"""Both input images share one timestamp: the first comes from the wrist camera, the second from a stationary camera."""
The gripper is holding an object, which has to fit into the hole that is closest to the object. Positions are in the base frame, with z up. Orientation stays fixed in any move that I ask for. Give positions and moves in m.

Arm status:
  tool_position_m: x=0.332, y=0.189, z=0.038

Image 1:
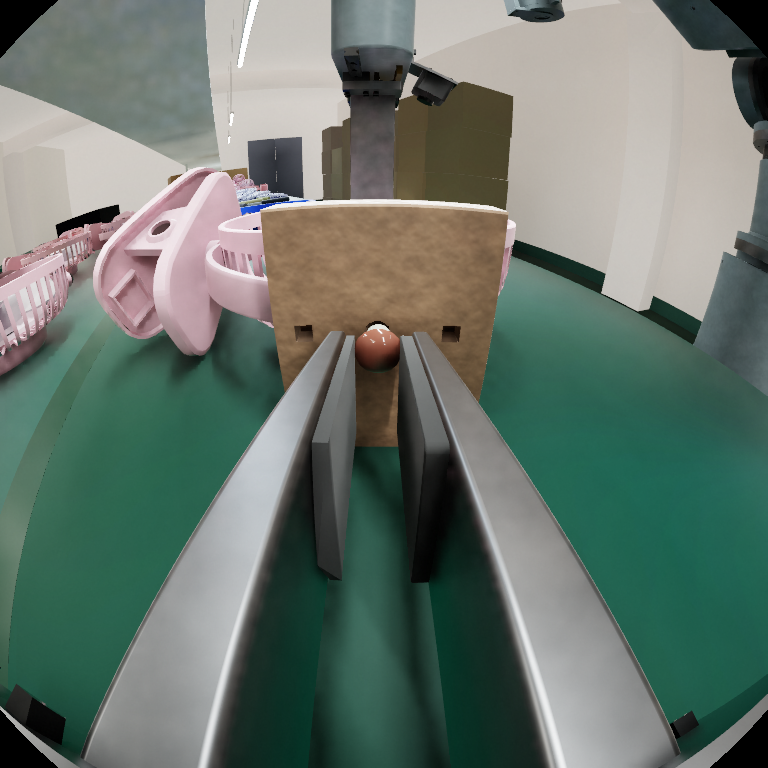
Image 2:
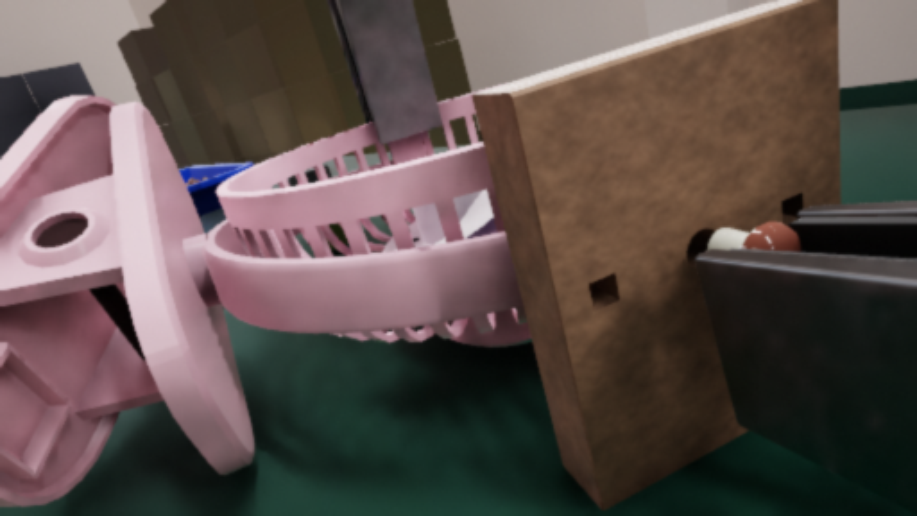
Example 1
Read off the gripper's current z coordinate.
0.038
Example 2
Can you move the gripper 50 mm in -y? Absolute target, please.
x=0.332, y=0.139, z=0.038
